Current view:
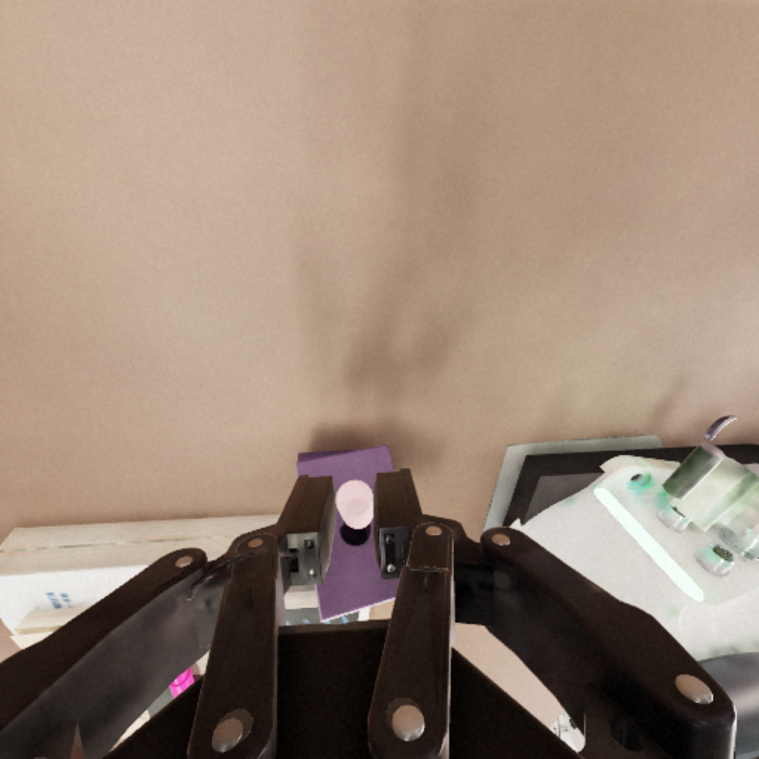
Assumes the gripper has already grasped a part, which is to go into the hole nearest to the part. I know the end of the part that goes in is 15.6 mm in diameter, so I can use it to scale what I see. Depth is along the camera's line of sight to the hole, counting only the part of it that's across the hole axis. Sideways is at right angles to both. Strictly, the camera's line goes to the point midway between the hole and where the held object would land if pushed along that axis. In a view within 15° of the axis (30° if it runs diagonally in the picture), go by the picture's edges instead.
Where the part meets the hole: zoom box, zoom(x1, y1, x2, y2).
zoom(270, 430, 420, 580)
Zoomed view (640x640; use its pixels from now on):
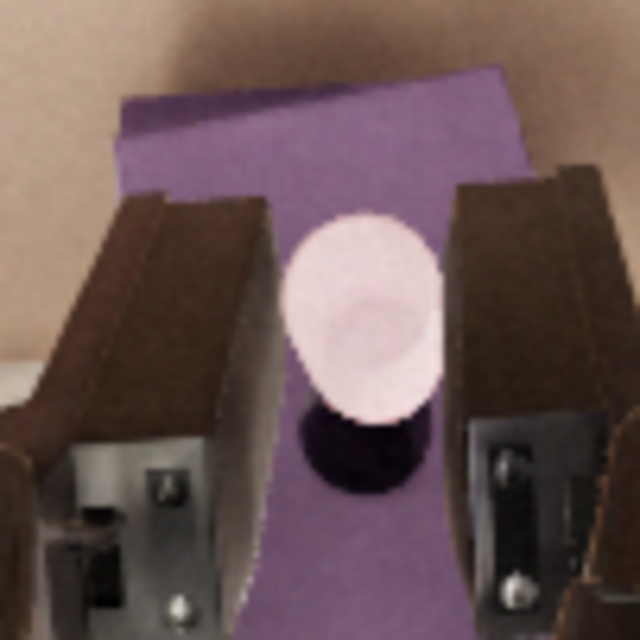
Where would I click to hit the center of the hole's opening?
(366, 424)
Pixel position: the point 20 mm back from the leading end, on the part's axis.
(368, 317)
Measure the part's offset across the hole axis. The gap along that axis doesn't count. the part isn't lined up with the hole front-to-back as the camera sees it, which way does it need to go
forward, toward the camera
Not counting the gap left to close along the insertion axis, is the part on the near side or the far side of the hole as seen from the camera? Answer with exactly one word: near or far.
far
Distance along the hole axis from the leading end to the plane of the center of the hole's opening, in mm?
Unclear from nearly end-on: probably 16 to 39 mm. A look from the side would help.
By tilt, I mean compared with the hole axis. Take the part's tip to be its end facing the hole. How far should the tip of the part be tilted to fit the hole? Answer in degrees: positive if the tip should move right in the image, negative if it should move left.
-6°
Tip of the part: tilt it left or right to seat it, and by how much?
Left by 6°
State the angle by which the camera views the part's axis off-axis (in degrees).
10°
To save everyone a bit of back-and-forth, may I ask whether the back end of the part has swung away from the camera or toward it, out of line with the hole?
Toward
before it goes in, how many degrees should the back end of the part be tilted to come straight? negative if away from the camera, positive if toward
-9°
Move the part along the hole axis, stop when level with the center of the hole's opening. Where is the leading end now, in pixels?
(358, 397)
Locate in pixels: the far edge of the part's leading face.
(402, 286)
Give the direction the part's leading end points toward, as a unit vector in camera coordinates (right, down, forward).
[0.00, 0.48, 0.88]
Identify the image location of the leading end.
(377, 350)
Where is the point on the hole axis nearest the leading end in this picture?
(385, 379)
